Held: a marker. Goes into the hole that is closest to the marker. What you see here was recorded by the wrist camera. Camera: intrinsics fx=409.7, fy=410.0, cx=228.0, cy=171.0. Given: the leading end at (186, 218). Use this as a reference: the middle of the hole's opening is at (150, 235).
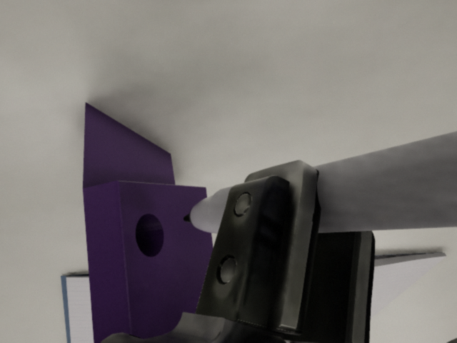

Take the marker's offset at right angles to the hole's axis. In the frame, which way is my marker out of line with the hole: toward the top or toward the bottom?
top
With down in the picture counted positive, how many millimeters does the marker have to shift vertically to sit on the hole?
4.2 mm
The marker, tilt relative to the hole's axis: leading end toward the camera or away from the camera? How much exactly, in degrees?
25° away
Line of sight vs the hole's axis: 50°
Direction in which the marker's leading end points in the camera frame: [-0.58, 0.16, 0.80]
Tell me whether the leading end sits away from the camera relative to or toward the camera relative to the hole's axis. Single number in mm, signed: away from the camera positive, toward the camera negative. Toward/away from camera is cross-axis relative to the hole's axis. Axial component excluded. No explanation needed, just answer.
6.7
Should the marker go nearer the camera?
Yes
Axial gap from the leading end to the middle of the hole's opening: 13.2 mm
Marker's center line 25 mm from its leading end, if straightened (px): (244, 209)
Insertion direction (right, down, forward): [-0.86, 0.18, 0.47]
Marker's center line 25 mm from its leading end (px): (224, 212)
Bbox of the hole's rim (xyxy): [135, 213, 163, 256]
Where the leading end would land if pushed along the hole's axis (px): (159, 222)
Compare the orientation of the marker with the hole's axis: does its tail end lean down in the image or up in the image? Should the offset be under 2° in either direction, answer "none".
none
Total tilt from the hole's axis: 25°
